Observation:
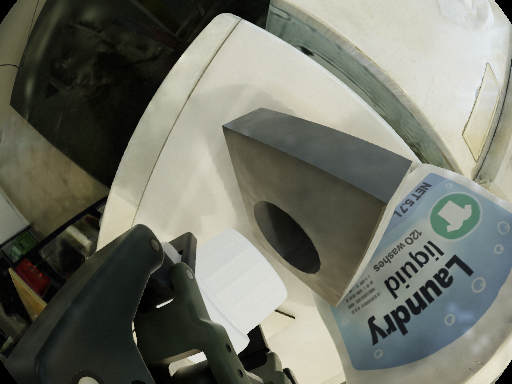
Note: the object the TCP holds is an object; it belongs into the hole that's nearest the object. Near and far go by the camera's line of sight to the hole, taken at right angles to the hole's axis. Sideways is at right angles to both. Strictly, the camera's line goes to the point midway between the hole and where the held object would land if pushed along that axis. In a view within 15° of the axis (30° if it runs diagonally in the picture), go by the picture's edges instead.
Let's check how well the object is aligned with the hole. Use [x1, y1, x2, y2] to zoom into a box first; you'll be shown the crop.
[170, 160, 340, 330]
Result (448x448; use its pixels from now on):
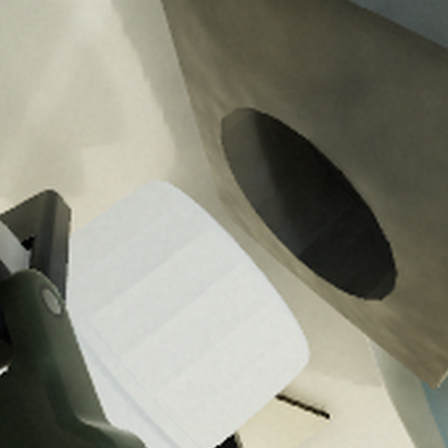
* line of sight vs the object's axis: 79 degrees
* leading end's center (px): (228, 272)
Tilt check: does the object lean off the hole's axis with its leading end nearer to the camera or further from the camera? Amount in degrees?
nearer, 1 degree
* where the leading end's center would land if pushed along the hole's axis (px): (296, 214)
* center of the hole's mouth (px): (301, 209)
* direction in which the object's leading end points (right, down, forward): [0.75, -0.53, 0.38]
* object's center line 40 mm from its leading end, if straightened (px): (96, 375)
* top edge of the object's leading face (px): (154, 182)
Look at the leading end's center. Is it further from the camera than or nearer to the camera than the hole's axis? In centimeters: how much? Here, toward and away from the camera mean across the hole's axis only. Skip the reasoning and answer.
further, 0.48 cm
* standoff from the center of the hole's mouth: 2.26 cm
